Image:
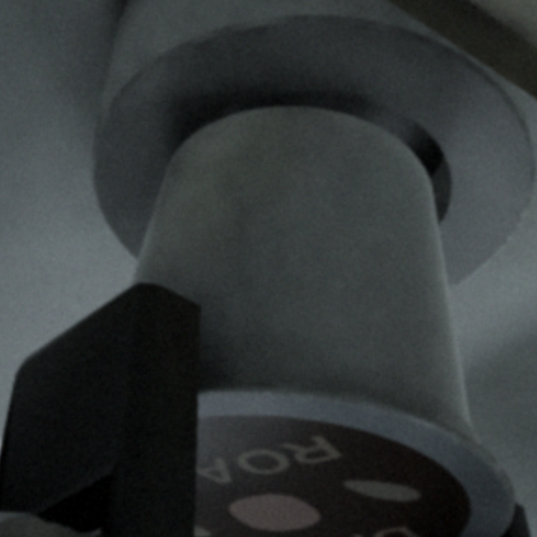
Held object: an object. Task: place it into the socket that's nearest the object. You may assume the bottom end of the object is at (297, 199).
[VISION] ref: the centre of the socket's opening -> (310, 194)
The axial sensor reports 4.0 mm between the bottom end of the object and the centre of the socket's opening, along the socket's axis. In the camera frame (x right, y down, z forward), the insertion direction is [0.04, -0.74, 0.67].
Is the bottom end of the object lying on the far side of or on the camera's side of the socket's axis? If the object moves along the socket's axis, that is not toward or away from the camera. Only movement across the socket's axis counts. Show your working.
Leading end at (297, 199), socket at (310, 194)
Gap along the axis ≈ 4.0 mm
Pushed straight in, it lands at (298, 178)
Its miss has a component of 15.8 px towards the camera
Scale that way ≈ 4.81 px/mm
Offset = 15.8 / 4.81 = 3.3 mm
Final answer: camera's side

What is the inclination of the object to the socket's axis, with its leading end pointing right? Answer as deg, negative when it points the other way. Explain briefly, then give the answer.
Leading end at (297, 199)
30 mm back along its center line: (284, 392)
If it were straight, that would be at (293, 387)
The difference has a component of 9.2 px left
At about 8.43 px/mm, that's 9.2 / 8.43 = 1.1 mm
Its rear end leans asin(1.1 / 30) = 2° that way, so its leading end points right
Final answer: 2

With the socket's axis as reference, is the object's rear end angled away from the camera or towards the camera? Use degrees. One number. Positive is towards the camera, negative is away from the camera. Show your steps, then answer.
If it were straight, the object would be seen about 48° from end-on
It's seen about 50° from end-on
Its rear end leans 50 - 48 = 2° away from the camera, so its leading end points towards the camera
Final answer: -2
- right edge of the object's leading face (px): (433, 205)
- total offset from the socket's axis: 3.7 mm
